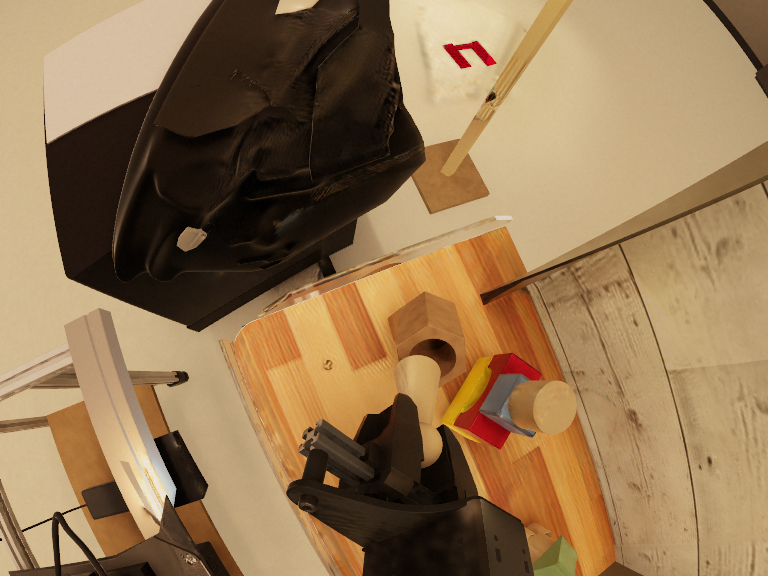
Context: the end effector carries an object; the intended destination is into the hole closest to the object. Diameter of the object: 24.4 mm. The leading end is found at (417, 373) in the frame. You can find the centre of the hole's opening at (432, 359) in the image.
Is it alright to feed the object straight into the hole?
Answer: No. Swing the object's tail end 5° closer to the camera, pivoting on its leading end. Move the object 9 mm right and 2 mm farther from the camera. Then slide it straight in.
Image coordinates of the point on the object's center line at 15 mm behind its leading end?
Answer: (417, 392)
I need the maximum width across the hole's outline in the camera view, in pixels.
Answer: 48
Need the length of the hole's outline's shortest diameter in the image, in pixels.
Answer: 40
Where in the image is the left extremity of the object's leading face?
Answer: (393, 374)
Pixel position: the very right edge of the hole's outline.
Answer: (456, 357)
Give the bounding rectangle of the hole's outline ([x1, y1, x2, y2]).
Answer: [408, 338, 456, 379]
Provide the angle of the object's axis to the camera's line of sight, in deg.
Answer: 39
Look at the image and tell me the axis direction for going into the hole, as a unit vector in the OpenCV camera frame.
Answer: [0.06, -0.36, 0.93]
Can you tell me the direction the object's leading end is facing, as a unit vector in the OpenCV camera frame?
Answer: [0.06, -0.43, 0.90]
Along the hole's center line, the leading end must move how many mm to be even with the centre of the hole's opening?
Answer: 16 mm
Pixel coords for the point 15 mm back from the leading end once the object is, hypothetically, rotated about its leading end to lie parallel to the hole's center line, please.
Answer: (417, 390)
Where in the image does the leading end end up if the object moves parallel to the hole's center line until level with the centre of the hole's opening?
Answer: (416, 357)
